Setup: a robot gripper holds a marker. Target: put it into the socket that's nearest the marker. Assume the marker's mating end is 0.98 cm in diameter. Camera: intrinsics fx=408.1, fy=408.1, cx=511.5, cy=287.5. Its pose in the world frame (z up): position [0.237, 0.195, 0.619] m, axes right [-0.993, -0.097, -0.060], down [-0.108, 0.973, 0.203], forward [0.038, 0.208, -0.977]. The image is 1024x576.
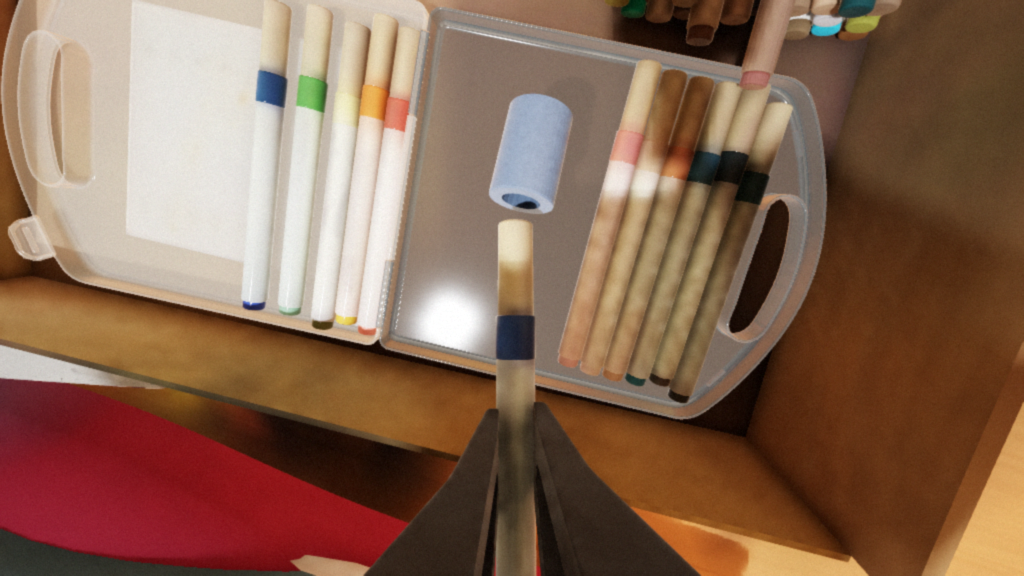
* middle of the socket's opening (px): (520, 201)
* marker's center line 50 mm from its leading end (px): (515, 403)
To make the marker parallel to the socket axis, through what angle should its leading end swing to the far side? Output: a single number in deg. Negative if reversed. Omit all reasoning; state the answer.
1
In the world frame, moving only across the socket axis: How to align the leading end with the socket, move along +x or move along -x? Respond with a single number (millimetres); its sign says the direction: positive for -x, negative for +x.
0.0
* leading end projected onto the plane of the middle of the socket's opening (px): (521, 198)
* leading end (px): (515, 222)
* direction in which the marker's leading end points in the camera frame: [0.00, -1.00, 0.10]
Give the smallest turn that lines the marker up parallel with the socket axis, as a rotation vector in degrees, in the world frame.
[2, 4, -12]
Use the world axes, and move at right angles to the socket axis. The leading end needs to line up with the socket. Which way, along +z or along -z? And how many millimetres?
-z, 2.6 mm
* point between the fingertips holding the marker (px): (515, 423)
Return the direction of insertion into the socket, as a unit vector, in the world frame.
[-0.11, -0.94, -0.33]
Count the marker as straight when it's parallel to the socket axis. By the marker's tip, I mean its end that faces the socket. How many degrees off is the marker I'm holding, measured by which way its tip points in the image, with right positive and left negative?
-13°
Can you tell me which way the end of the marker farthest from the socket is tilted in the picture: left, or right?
Right
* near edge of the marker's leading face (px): (516, 218)
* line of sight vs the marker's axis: 75°
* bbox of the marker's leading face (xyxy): [498, 218, 532, 226]
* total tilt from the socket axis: 13°
